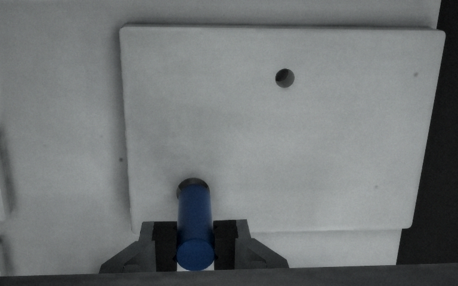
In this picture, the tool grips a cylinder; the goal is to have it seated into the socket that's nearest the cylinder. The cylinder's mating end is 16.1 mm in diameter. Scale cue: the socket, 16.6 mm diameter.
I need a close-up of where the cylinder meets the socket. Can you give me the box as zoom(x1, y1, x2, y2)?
zoom(140, 140, 260, 260)
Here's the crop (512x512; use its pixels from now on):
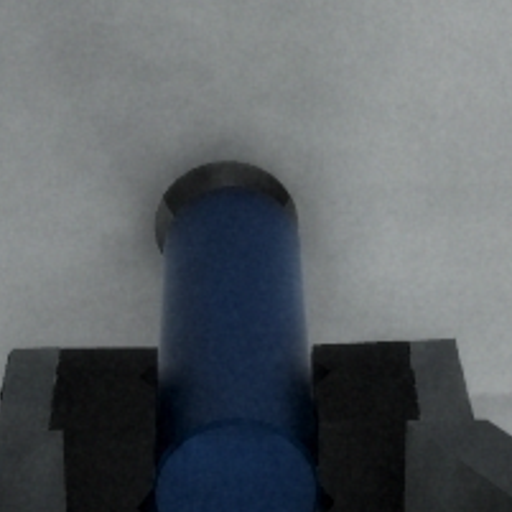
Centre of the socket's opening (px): (226, 227)
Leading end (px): (232, 245)
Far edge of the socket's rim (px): (227, 290)
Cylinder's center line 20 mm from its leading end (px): (233, 330)
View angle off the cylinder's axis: 27°
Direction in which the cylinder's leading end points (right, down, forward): [-0.07, -0.35, 0.93]
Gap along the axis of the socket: 1.4 mm
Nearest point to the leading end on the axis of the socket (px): (226, 232)
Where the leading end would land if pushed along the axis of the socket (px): (232, 240)
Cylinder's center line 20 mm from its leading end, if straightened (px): (232, 329)
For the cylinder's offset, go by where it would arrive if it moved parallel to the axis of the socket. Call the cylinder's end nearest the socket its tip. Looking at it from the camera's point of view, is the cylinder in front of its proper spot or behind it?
behind
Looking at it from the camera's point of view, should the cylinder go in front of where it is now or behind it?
front
